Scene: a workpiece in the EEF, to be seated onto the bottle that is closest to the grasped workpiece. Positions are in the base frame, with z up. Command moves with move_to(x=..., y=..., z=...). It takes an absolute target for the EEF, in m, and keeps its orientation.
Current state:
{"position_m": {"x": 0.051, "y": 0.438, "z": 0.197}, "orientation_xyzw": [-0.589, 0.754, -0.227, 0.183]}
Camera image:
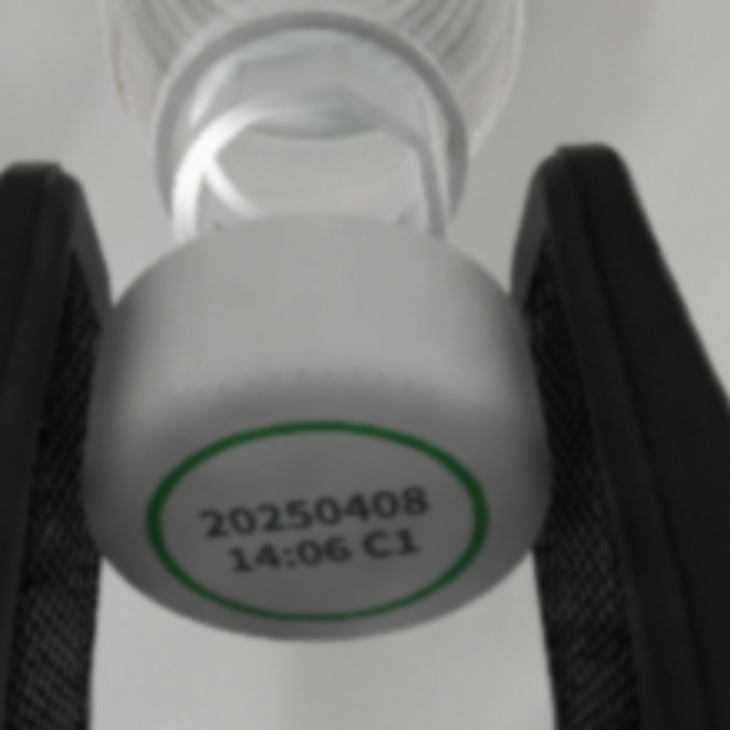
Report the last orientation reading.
[-0.589, 0.754, -0.227, 0.183]
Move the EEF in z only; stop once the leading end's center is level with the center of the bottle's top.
move_to(x=0.051, y=0.438, z=0.170)
